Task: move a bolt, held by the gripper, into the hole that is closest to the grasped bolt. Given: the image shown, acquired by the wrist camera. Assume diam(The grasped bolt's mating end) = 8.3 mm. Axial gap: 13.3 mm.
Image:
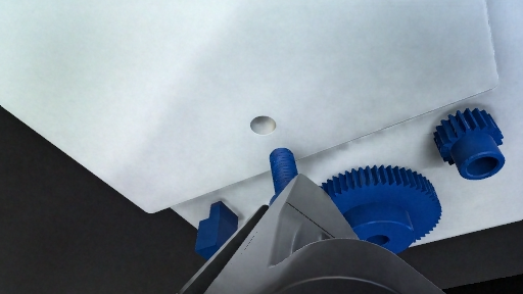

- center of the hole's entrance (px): (263, 125)
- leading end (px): (281, 156)
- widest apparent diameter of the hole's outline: 25 px
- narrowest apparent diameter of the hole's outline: 19 px
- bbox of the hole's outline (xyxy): [250, 116, 275, 135]
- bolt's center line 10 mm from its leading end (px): (285, 177)
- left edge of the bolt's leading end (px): (268, 157)
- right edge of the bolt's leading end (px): (293, 156)
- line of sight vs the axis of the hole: 42.4°
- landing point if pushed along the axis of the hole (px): (280, 129)
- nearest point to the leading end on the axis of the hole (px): (262, 152)
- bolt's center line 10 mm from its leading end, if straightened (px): (282, 179)

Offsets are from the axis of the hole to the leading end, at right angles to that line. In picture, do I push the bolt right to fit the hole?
No

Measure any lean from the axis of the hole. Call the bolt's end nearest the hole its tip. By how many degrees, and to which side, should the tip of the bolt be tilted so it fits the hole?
6.2° to the right

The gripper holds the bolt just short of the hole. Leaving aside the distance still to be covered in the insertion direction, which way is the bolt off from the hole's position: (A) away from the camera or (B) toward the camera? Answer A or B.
A
